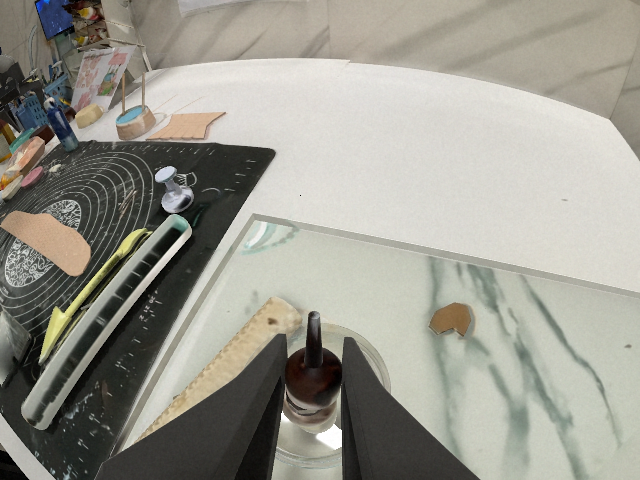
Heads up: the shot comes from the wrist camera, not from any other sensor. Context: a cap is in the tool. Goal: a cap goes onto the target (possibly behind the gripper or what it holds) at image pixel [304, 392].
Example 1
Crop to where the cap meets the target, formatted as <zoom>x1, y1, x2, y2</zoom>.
<zoom>240, 300, 400, 460</zoom>
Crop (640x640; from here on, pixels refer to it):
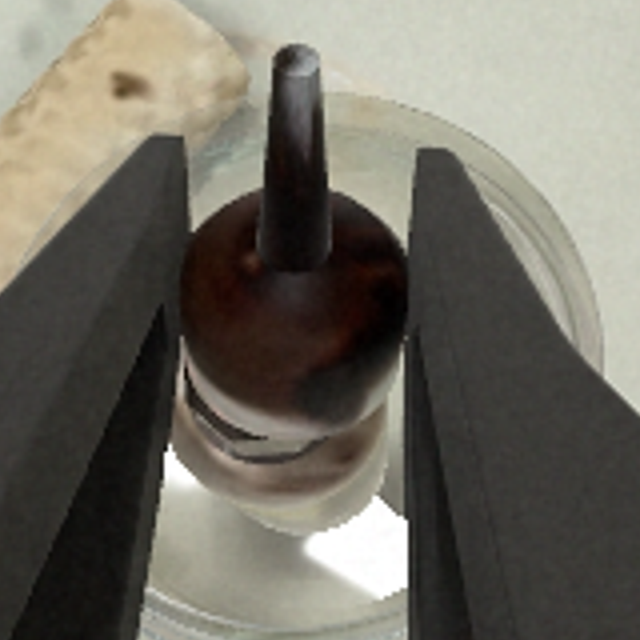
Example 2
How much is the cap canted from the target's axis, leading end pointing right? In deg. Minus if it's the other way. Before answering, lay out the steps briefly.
Leading end at (293, 353)
30 mm back along its center line: (294, 165)
If it were straight, that would be at (261, 268)
The difference has a component of 30.6 px right
At about 13.24 px/mm, that's 30.6 / 13.24 = 2.3 mm
Its upper end leans asin(2.3 / 30) = 4° that way, so its leading end points left
Answer: -4
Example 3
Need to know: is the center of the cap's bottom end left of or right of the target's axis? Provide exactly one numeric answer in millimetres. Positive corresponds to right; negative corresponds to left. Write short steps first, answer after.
Leading end at (293, 353), target at (257, 370)
Gap along the axis ≈ 6.9 mm
Pushed straight on, it lands at (298, 367)
Its miss has a component of 40.9 px right
Scale that way ≈ 9.96 px/mm
Offset = 40.9 / 9.96 = 4.1 mm
Answer: +4.1
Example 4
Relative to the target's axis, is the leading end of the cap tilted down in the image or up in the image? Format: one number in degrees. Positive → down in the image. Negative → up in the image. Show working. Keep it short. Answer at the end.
Leading end at (293, 353)
30 mm back along its center line: (294, 165)
If it were straight, that would be at (261, 268)
The difference has a component of 108.2 px up in the image
At about 12.32 px/mm, that's 108.2 / 12.32 = 8.8 mm
Its upper end leans asin(8.8 / 30) = 17° that way, so its leading end points down in the image
Answer: +17
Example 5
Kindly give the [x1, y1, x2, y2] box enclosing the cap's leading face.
[186, 268, 400, 446]
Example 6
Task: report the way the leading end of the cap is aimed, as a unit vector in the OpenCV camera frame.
[-0.02, 0.83, 0.55]
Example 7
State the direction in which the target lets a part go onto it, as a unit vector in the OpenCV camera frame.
[0.06, 0.63, 0.77]
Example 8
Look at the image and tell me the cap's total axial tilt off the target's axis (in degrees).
18 degrees
